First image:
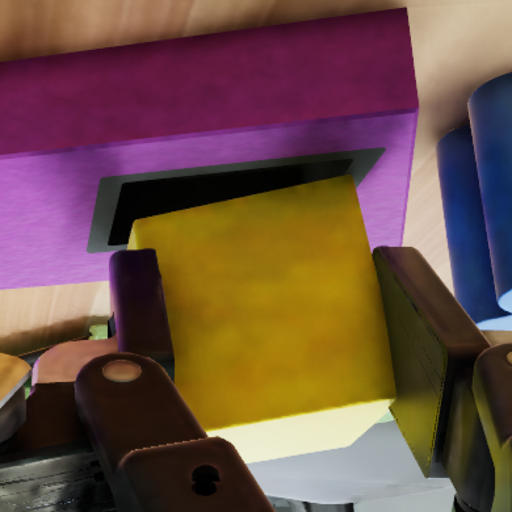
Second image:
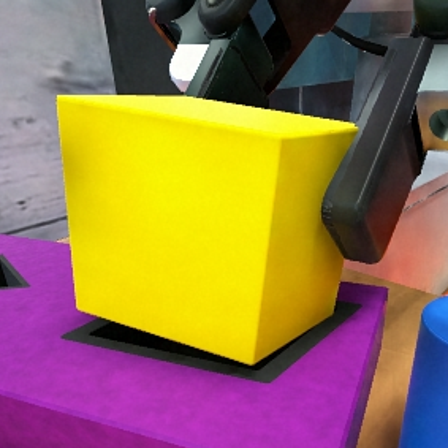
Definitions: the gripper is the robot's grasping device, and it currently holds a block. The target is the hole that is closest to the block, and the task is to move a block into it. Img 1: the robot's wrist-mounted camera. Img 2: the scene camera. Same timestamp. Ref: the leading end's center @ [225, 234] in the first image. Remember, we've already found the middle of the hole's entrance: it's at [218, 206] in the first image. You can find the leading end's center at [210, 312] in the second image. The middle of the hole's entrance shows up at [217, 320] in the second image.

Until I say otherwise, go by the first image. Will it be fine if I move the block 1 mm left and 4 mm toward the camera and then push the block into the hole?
Not yet. Swing the block's back end 6.8 degrees left and 4.1 degrees away from the camera, pivoting on its leading end. Then make that move, and push it straight in.
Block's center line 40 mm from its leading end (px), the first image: [262, 439]
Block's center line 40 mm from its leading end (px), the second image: [225, 114]
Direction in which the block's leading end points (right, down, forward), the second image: [-0.11, 0.87, 0.48]
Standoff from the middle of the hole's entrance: 4 mm
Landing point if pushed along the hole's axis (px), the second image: [212, 329]
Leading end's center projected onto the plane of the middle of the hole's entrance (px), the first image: [224, 214]
